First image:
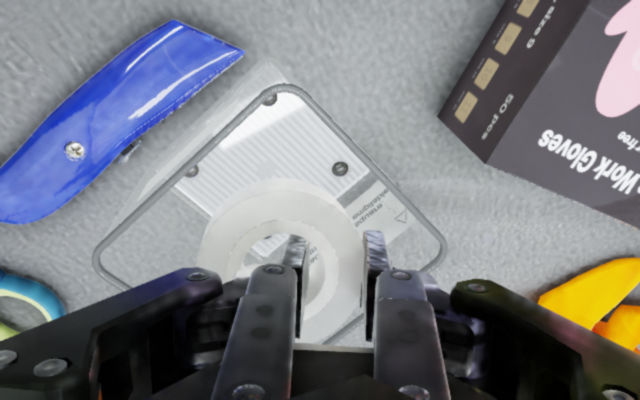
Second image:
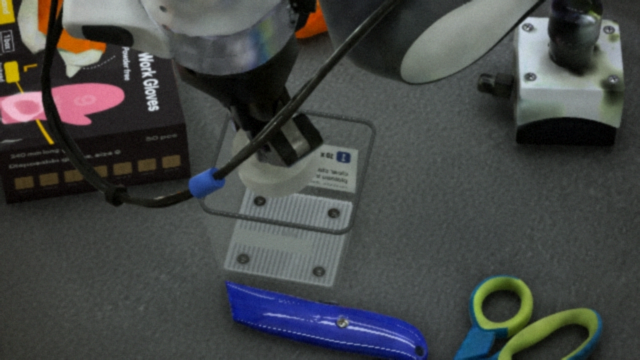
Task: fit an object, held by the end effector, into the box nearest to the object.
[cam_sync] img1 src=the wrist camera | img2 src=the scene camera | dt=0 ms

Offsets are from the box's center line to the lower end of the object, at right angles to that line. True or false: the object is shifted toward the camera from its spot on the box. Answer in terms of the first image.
True
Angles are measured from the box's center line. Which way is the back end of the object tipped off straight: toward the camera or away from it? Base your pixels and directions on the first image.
The back end is tipped toward the camera.
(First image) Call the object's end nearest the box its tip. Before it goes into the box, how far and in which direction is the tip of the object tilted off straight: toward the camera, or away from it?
16° away from the camera
